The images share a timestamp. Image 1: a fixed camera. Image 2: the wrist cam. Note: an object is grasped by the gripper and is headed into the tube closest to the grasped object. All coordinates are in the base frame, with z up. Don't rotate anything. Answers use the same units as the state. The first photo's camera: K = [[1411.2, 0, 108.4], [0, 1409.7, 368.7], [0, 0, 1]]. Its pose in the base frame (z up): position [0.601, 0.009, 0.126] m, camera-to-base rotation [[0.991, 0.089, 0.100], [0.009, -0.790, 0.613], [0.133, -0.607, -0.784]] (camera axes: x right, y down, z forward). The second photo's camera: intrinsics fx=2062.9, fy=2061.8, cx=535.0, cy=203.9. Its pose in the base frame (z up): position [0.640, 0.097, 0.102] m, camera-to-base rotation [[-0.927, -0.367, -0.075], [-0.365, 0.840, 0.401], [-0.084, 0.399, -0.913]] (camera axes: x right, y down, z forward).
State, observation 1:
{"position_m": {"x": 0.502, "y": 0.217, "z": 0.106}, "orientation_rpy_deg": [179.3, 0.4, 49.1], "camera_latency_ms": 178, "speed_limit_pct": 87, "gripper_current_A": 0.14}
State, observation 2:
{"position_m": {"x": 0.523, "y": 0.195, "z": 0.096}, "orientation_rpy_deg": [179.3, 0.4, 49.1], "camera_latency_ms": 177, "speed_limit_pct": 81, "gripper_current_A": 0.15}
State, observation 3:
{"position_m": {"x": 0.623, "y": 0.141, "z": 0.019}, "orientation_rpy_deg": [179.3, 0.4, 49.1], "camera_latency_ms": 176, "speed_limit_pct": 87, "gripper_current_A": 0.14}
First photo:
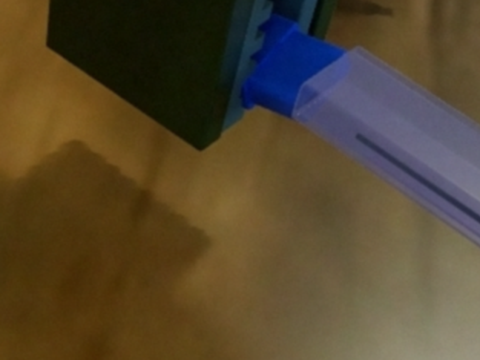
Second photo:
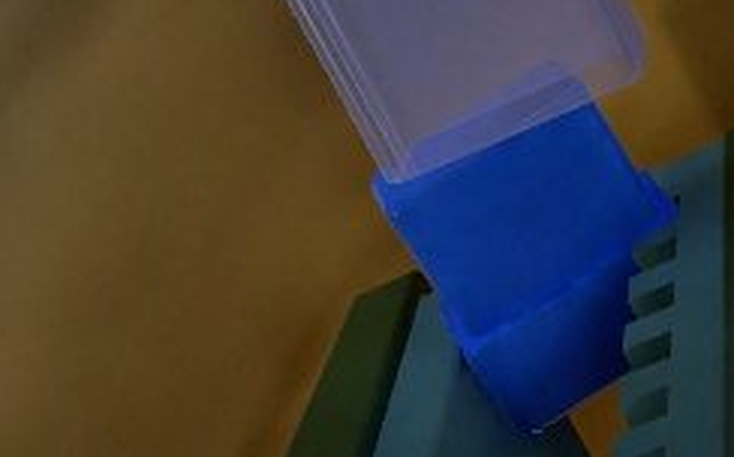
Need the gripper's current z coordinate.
0.019

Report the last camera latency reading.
176 ms

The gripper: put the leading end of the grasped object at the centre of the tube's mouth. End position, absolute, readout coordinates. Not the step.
{"x": 0.622, "y": 0.138, "z": 0.022}

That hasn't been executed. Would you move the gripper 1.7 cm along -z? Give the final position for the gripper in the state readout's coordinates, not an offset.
{"x": 0.623, "y": 0.141, "z": 0.002}
